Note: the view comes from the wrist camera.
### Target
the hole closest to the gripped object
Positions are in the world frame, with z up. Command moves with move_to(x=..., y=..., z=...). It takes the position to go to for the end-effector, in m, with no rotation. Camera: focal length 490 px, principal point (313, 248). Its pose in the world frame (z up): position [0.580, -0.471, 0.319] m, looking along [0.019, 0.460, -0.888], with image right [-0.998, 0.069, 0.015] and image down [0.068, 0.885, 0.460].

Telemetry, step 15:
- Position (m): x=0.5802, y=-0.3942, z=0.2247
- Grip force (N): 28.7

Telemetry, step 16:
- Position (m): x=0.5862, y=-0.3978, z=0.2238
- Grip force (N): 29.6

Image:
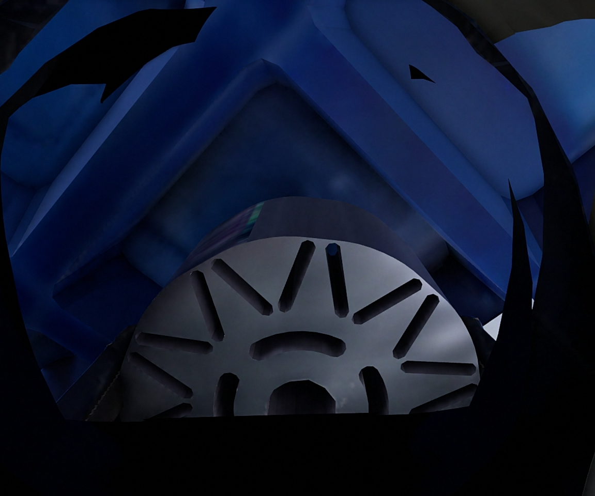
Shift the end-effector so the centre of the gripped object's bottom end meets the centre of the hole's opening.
move_to(x=0.5930, y=-0.3977, z=0.2096)
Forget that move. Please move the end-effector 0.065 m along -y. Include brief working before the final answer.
Now at x=0.5862, y=-0.3978, z=0.2238
Move by x=0.0000, y=-0.0650, z=0.0000
x: 0.5862 + 0.0000 = 0.5862
y: -0.3978 - 0.0650 = -0.4628
z: 0.2238 + 0.0000 = 0.2238
So: move_to(x=0.5862, y=-0.4628, z=0.2238)
